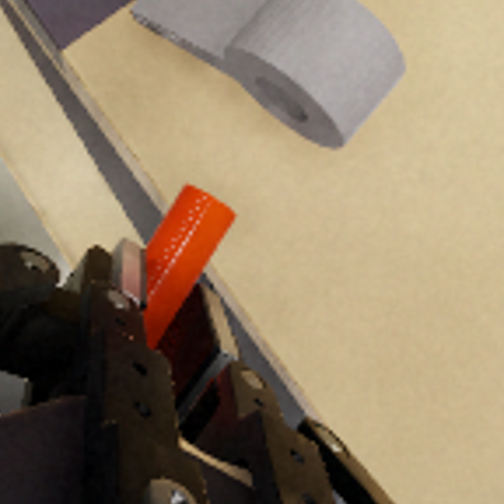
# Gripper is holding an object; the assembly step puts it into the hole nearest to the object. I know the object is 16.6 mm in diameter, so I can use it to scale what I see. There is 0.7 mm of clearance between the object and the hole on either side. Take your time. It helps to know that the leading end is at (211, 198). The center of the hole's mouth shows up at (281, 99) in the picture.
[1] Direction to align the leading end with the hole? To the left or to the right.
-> Left

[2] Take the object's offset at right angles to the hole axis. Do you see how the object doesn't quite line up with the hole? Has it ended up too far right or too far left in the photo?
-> It's ended up too far right.

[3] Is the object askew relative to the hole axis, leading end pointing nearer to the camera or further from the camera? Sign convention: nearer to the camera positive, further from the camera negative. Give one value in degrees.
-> -2

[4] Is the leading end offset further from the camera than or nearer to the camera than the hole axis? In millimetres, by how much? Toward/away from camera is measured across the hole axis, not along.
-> Unclear from this view: probably between 12 mm nearer and 4 mm further. A closer look or another angle would help.

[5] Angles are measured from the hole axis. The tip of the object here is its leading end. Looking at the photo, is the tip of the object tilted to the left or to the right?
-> To the left.

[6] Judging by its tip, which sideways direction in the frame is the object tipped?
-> Left
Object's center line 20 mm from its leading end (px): (172, 261)
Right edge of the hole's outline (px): (306, 121)
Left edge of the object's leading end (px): (185, 182)
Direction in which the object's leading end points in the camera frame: [0.53, -0.84, 0.09]
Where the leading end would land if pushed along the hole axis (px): (288, 108)
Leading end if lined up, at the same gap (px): (202, 191)
